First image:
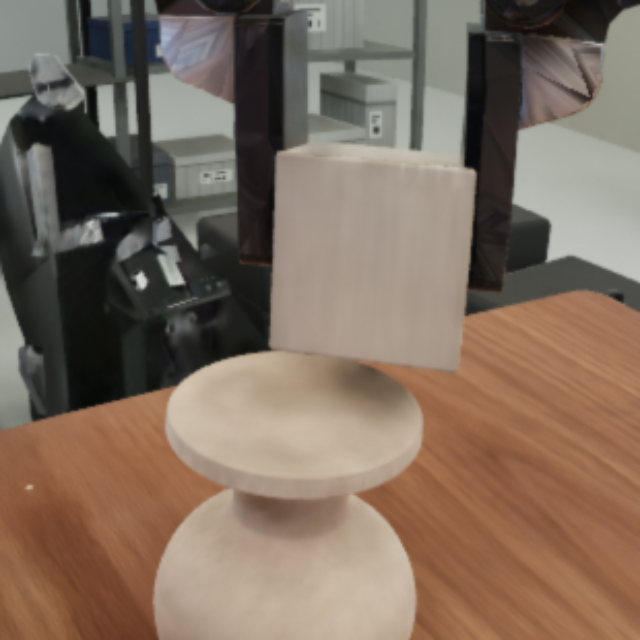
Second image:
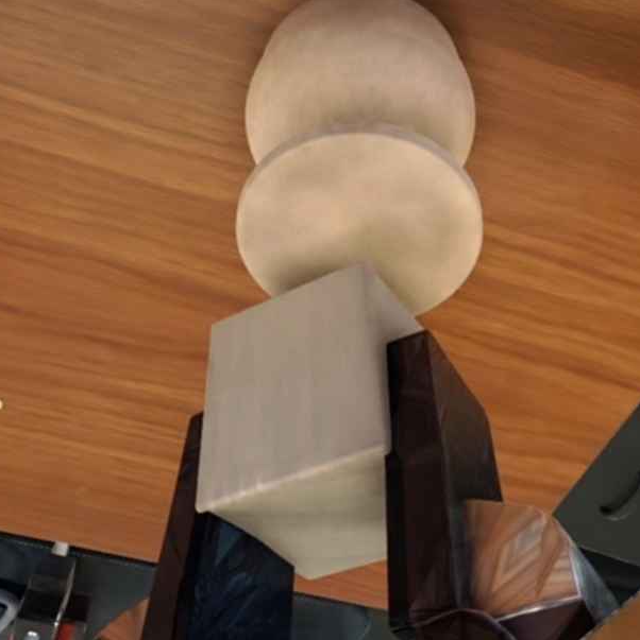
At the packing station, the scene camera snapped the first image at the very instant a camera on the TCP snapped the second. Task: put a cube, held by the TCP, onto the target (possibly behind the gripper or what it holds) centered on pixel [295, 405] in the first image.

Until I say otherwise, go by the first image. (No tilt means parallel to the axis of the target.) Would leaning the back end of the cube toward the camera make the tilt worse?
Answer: No
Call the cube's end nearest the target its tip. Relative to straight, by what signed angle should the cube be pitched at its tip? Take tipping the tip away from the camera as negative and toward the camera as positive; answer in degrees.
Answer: -9°
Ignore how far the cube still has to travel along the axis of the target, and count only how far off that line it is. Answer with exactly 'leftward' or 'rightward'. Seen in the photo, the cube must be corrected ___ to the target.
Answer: leftward
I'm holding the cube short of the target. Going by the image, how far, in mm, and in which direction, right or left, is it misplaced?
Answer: 12 mm, right
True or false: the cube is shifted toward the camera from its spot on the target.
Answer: False
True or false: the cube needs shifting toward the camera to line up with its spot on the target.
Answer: True
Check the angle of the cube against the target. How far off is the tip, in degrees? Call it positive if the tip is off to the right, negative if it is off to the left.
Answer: -2°
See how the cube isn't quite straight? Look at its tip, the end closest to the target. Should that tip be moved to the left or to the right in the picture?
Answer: Right
